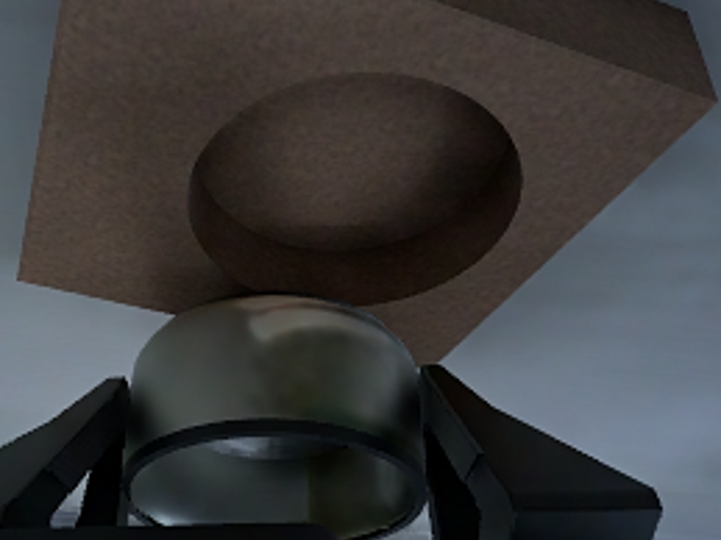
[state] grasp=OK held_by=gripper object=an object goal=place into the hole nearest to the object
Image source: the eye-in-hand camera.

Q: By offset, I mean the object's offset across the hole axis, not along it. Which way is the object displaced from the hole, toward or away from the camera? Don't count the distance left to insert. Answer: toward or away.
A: away

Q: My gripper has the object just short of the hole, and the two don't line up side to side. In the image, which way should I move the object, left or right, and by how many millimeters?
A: Right, 18 mm
